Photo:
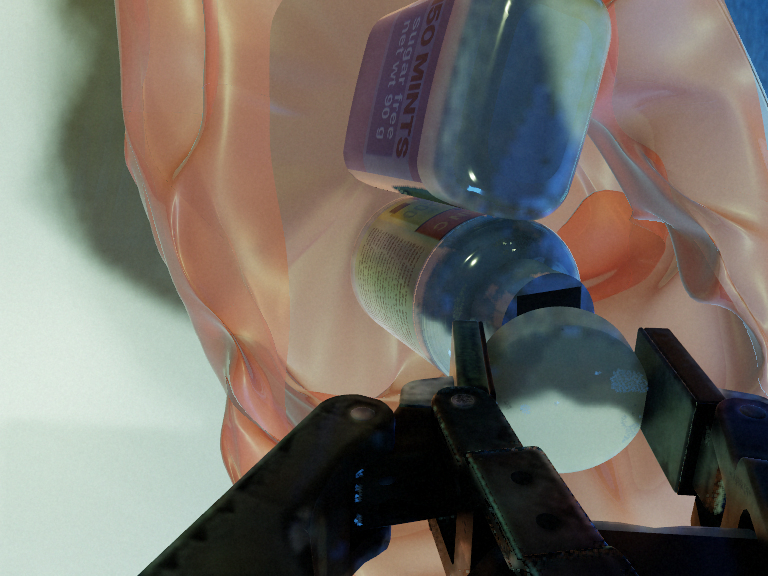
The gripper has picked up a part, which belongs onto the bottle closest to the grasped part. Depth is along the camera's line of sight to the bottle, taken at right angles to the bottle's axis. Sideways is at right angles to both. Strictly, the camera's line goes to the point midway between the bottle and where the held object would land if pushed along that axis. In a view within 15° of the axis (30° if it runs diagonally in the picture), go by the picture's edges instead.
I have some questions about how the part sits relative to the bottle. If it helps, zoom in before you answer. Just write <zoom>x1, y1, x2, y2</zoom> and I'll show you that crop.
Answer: <zoom>330, 210, 660, 540</zoom>
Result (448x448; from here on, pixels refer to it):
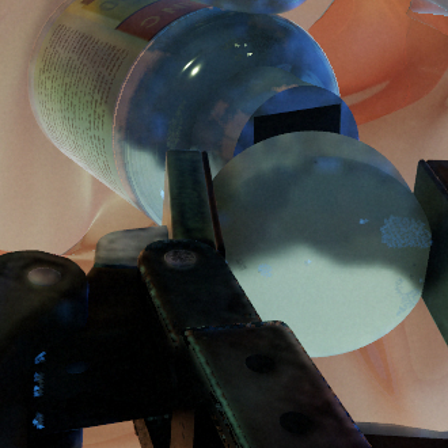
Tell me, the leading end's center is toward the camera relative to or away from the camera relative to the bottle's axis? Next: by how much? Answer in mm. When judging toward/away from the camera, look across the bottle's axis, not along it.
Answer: toward, 7.9 mm
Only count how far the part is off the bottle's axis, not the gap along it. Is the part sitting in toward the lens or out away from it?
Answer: in
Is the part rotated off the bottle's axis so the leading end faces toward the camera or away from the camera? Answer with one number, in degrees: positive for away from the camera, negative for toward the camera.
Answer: 19
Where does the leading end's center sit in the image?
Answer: (304, 231)
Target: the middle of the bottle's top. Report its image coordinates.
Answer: (297, 159)
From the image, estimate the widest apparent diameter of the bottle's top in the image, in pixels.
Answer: 152 px
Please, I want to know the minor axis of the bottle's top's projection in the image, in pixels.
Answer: 120 px
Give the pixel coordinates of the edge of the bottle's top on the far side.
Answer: (349, 187)
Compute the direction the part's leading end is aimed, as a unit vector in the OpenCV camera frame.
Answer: [0.06, -0.36, 0.93]
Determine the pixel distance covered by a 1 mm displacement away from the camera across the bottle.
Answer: 3.9
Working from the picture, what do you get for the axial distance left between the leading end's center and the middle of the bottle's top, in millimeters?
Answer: 20.8 mm
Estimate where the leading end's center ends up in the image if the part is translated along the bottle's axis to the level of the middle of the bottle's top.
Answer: (242, 195)
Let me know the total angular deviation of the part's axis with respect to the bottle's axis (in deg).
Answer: 26°
